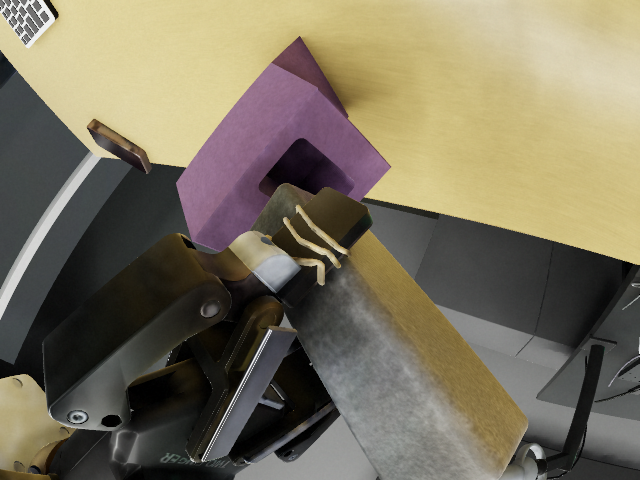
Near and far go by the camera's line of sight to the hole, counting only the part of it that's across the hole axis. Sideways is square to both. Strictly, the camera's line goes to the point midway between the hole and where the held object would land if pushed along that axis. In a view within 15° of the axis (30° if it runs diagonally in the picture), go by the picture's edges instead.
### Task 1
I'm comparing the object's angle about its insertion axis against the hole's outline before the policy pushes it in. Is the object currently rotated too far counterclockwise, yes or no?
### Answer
Yes.
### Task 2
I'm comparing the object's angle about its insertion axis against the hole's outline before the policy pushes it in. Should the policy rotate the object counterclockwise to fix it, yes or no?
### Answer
No.
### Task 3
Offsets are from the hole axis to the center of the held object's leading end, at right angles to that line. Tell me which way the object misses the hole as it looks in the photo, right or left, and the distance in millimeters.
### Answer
Left, 14.8 millimeters
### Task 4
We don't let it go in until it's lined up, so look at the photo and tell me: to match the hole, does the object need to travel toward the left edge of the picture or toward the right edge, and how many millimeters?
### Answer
Toward the right edge, 14.8 mm
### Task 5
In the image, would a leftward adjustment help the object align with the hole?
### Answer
No
